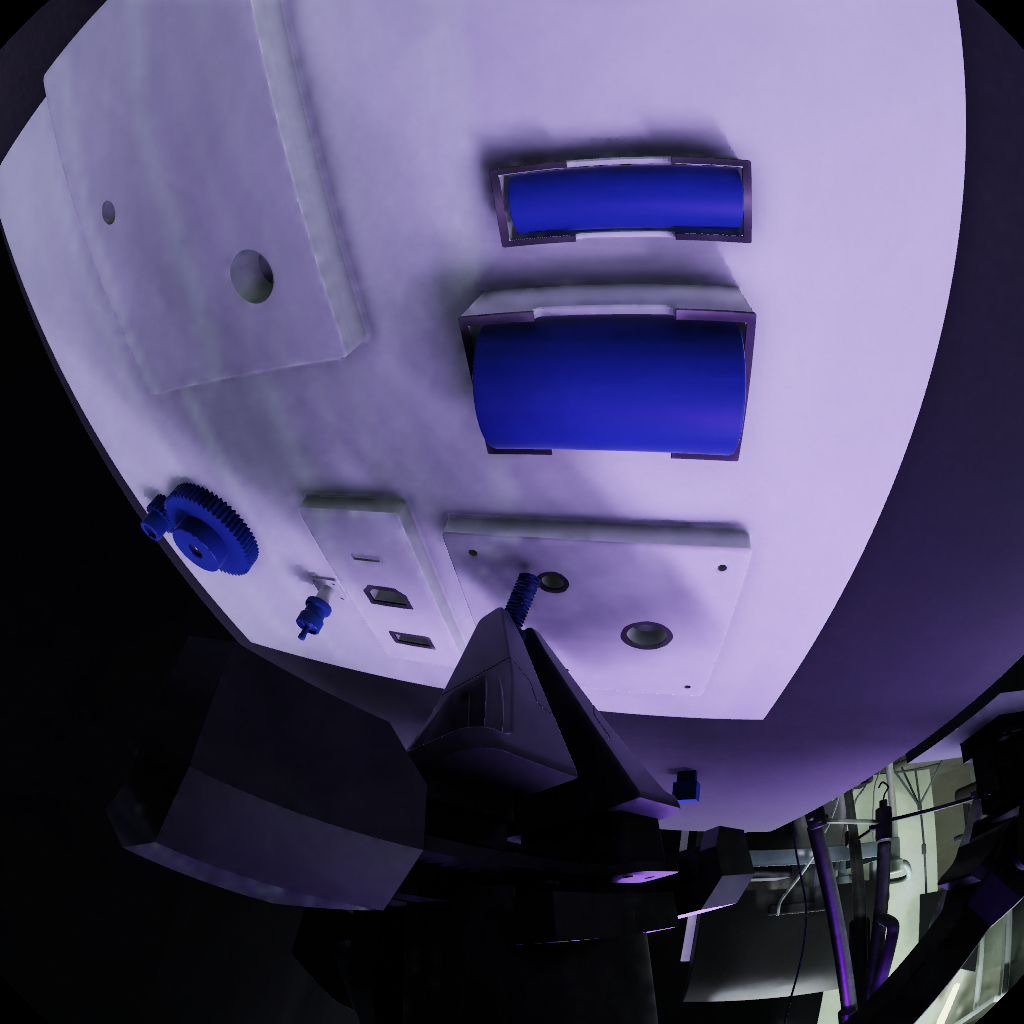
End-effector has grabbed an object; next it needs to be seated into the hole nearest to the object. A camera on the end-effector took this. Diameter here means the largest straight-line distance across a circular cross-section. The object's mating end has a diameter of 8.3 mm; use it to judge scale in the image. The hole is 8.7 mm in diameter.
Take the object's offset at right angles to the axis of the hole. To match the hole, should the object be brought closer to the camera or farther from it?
Farther

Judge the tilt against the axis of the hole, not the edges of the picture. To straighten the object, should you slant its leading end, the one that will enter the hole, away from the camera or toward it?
away

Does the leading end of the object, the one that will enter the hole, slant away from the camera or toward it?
toward

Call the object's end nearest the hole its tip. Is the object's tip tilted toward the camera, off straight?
Yes.

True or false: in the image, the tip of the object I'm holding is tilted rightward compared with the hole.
True

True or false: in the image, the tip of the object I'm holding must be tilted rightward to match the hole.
False

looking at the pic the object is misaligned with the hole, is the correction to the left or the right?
to the right
